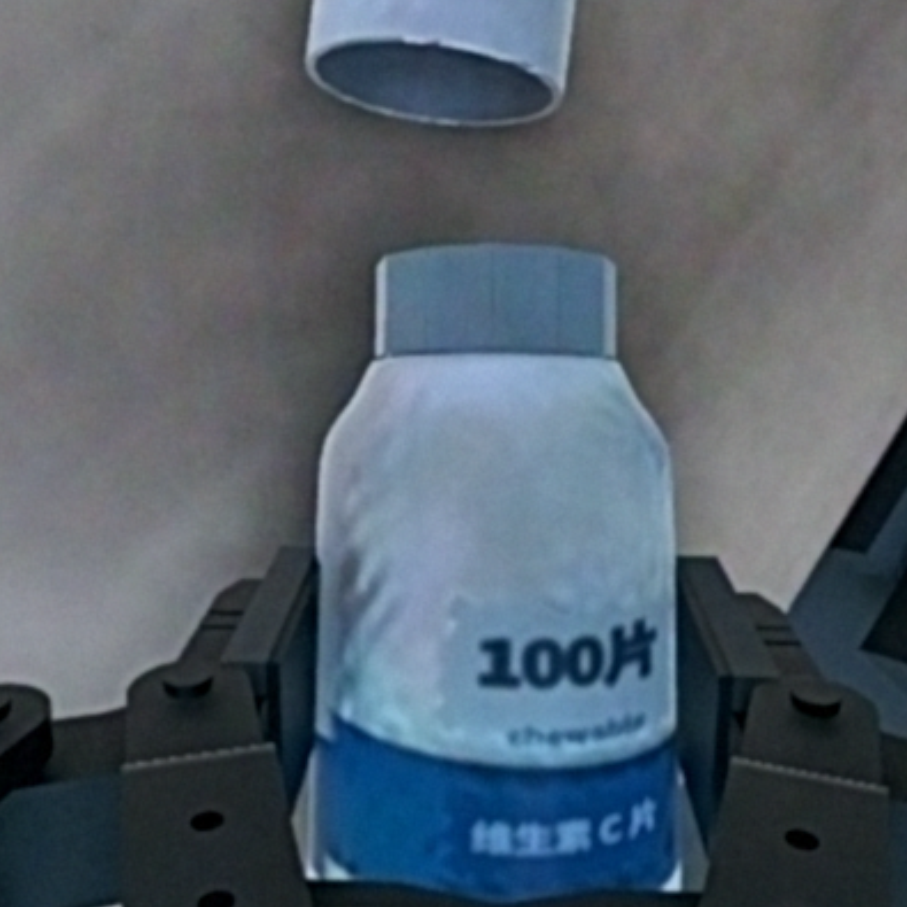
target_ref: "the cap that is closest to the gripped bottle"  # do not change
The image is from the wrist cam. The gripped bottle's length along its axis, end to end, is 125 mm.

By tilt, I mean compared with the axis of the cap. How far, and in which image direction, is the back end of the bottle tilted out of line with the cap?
7° to the right

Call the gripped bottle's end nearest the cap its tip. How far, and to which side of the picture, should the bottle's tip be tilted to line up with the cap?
7° to the right

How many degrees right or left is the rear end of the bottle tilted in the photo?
7° right.

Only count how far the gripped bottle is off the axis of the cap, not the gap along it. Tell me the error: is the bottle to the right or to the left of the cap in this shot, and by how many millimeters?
To the right, 12.0 millimeters

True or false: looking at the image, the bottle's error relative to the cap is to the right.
True

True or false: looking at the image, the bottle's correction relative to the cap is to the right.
False

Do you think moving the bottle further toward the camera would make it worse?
Yes

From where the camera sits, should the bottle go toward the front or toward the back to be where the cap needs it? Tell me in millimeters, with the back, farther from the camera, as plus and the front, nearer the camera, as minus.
+2.6 mm

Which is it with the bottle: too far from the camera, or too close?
Too close to the camera, 2.6 mm.
